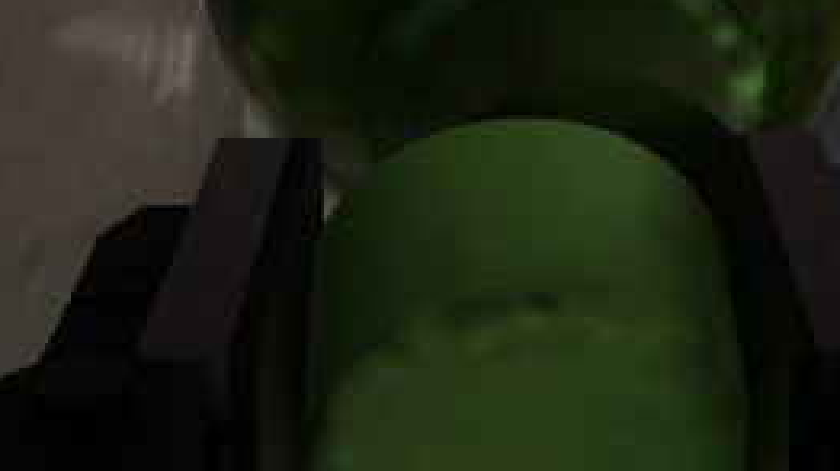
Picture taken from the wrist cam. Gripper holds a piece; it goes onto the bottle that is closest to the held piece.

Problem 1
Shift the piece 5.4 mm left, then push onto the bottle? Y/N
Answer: No. That move goes the wrong way. Tilt the piece's rear end 7 degrees toward the camera, pivoting on its leading end. Shift the piece 5.4 mm right. Then slide it straight on.
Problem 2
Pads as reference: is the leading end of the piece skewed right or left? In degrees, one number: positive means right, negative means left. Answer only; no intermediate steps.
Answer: -2
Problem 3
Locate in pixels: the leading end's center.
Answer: (517, 285)
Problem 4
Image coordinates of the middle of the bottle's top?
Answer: (587, 235)
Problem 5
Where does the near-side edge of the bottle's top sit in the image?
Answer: (567, 76)
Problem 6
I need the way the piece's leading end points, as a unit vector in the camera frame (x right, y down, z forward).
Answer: [-0.06, -0.50, 0.86]
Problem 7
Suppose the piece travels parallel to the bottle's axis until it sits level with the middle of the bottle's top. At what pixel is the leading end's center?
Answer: (513, 240)
